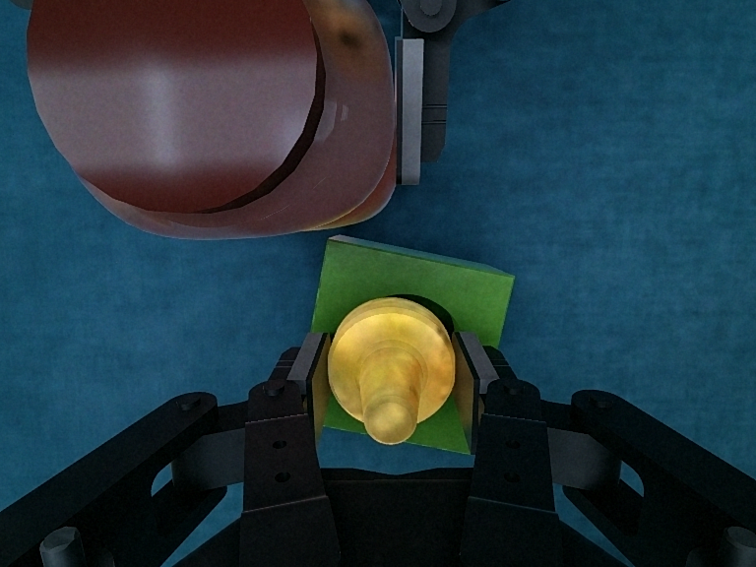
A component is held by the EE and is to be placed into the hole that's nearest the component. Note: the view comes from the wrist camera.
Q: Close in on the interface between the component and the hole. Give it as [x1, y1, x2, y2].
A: [230, 200, 510, 480]
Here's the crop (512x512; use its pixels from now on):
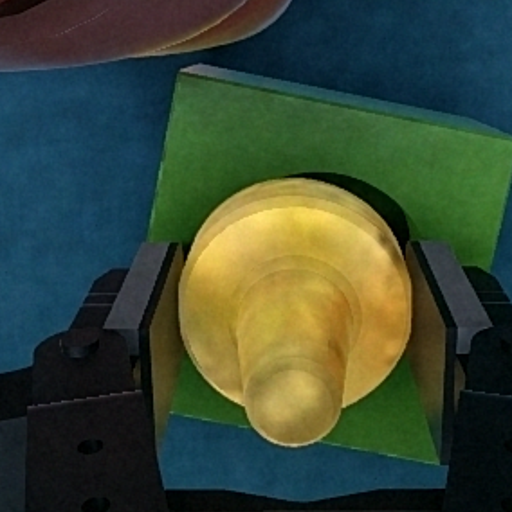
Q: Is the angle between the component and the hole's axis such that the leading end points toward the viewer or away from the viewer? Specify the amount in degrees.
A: toward, 3°
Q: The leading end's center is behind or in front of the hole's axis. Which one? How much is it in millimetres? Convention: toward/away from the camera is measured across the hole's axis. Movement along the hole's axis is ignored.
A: in front, 1.2 mm
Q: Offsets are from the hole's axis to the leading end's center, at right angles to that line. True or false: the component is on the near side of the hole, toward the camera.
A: True
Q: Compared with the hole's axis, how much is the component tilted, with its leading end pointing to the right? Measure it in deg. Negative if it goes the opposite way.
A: +1
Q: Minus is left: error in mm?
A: -4.4 mm
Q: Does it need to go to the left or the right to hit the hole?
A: right
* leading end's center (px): [294, 283]
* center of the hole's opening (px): [317, 284]
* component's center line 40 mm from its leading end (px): [294, 378]
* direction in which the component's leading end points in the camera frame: [0.03, -0.19, 0.98]
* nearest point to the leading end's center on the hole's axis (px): [318, 286]
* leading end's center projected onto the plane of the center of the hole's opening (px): [294, 281]
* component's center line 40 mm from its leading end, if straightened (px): [299, 362]
